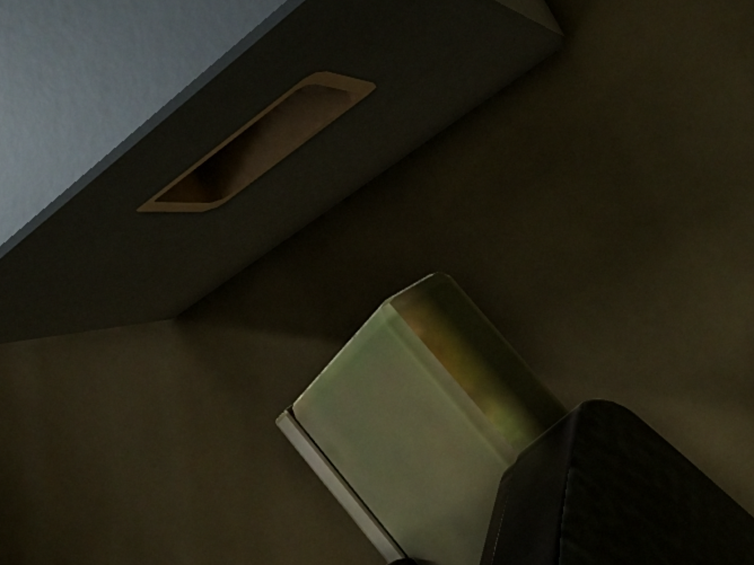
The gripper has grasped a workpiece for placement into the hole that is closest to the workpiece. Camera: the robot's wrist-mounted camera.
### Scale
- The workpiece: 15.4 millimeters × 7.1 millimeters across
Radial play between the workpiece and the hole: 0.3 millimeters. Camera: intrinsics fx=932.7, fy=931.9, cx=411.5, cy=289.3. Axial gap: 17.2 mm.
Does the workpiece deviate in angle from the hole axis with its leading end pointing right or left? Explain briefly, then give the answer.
Leading end at (355, 344)
10 mm back along its center line: (450, 458)
If it were straight, that would be at (420, 478)
The difference has a component of 35.6 px right
At about 15.06 px/mm, that's 35.6 / 15.06 = 2.4 mm
Its rear end leans asin(2.4 / 10) = 14° that way, so its leading end points left
=> left
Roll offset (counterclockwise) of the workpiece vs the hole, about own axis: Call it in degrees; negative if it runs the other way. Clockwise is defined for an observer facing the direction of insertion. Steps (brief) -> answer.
Across its leading end, its midline runs from (304, 401) to (414, 278)
Matched to the hole, that would run from (288, 411) to (429, 271)
So it's rolled about 15° counterclockwise
=> +15
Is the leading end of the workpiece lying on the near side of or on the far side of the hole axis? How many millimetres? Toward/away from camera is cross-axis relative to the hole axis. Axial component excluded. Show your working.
Leading end at (355, 344), hole at (257, 148)
Gap along the axis ≈ 17.2 mm
Pushed straight in, it lands at (250, 129)
Its miss has a component of 19.6 px to the near side
Scale that way ≈ 5.18 px/mm
Offset = 19.6 / 5.18 = 3.8 mm
=> 3.8 mm to the near side
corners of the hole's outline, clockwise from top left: (152, 202), (304, 81), (362, 94), (218, 203)
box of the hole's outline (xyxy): [152, 81, 362, 203]
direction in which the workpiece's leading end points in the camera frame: [-0.64, -0.75, 0.15]
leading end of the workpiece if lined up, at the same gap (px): (357, 351)
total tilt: 14°
